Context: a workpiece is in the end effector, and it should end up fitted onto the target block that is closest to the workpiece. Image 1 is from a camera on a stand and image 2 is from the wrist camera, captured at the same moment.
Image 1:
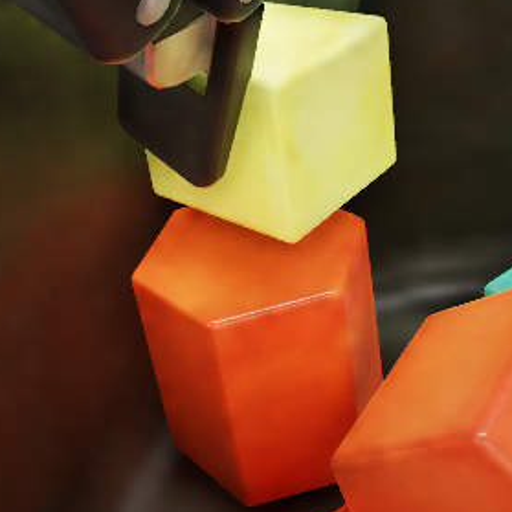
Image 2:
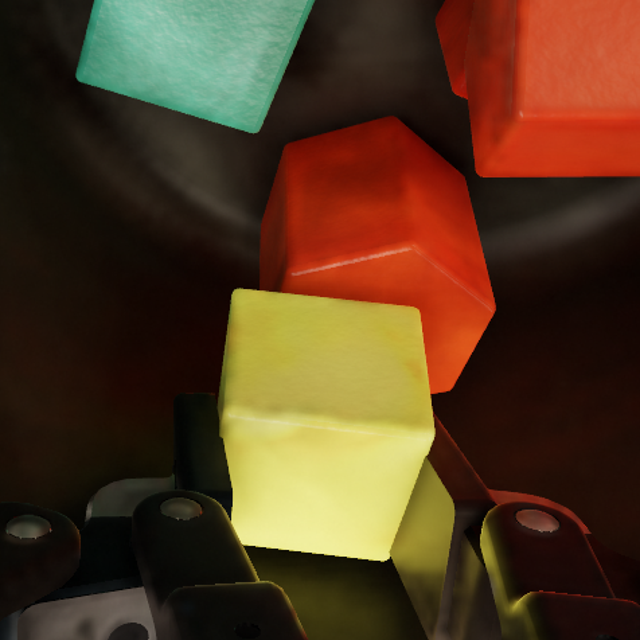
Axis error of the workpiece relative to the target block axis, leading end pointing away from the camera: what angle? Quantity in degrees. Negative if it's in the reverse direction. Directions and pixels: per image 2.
1

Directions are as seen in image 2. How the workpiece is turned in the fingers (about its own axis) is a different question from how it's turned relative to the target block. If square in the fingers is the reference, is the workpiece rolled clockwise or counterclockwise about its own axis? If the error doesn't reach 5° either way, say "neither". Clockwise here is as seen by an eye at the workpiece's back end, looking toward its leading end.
neither

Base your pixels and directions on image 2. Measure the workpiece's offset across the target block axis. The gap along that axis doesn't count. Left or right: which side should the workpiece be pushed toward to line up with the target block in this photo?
right

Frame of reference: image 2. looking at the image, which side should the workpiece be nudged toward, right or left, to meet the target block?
right

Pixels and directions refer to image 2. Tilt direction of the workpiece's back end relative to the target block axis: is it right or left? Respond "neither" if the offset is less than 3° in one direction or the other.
neither

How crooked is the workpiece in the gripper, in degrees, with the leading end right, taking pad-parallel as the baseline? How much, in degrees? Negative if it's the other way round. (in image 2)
5
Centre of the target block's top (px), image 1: (248, 245)
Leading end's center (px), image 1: (274, 179)
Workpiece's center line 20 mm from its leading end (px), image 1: (260, 78)
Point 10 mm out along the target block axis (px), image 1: (239, 196)
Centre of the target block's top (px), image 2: (373, 335)
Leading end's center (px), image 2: (310, 364)
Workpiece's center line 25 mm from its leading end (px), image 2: (311, 478)
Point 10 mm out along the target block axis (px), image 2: (378, 376)
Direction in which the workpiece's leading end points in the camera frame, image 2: [0.11, -0.69, 0.72]
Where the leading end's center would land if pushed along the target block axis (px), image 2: (309, 337)
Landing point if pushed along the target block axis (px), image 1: (279, 211)
